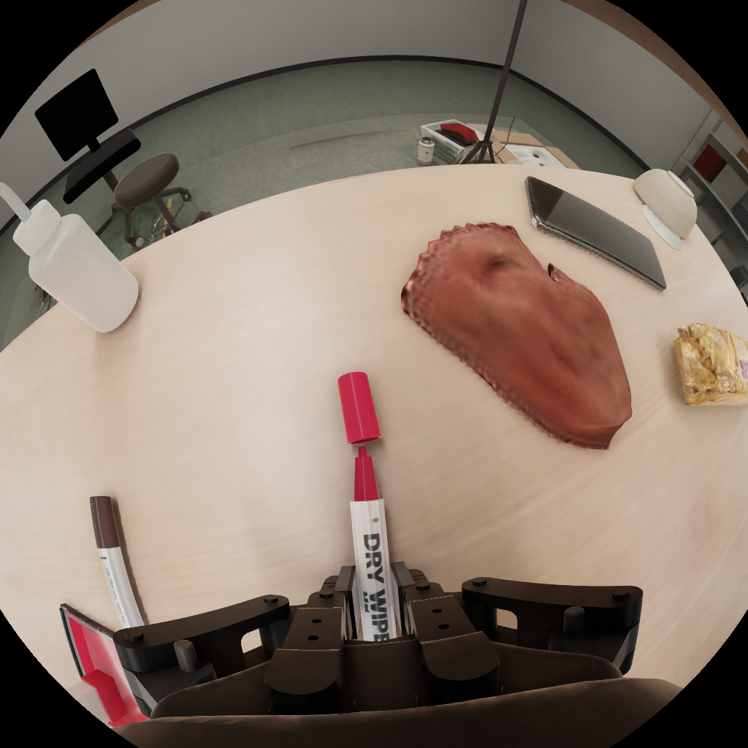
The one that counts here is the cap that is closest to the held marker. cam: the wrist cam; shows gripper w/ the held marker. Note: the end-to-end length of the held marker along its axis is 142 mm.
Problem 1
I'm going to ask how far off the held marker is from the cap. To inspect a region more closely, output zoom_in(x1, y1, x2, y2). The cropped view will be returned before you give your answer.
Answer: zoom_in(310, 410, 410, 510)
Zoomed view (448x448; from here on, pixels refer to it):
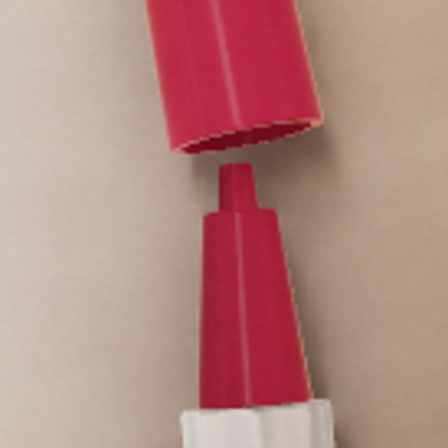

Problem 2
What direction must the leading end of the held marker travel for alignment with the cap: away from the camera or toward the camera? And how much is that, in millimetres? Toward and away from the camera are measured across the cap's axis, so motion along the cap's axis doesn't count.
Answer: Unclear from this view: somewhere between 8.0 mm toward and 5.0 mm away. I'd look again from closer, or from another side.

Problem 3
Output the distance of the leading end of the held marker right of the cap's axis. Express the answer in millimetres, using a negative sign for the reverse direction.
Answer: -1.8

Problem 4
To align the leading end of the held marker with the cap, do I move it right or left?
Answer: right

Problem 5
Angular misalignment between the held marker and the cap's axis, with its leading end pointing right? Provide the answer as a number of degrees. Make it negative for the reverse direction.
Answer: +7

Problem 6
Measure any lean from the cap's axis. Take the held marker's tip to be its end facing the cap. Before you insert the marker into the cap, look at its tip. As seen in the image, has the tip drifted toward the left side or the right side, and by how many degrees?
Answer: The right side, 7 degrees

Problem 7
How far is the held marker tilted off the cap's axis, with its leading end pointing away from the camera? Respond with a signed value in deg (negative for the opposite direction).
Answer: +2

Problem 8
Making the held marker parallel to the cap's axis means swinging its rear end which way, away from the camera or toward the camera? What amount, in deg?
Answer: away, 2 degrees
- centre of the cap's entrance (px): [246, 137]
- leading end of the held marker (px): [235, 165]
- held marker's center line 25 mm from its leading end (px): [254, 400]
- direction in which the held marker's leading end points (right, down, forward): [-0.09, -0.93, 0.37]
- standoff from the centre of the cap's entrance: 2.6 mm
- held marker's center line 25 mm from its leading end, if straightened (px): [283, 395]
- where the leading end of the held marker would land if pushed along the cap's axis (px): [230, 141]
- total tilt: 7 degrees
